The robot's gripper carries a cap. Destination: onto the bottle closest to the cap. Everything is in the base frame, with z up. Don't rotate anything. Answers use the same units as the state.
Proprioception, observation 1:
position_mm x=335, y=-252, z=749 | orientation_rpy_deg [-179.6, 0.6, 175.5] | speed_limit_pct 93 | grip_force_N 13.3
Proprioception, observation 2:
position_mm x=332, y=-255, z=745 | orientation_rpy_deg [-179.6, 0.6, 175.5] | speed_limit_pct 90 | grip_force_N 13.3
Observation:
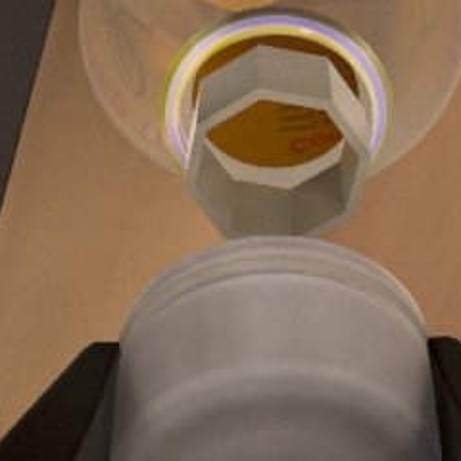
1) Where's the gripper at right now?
x=332, y=-255, z=745

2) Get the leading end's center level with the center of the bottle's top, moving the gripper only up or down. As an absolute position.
x=332, y=-255, z=708
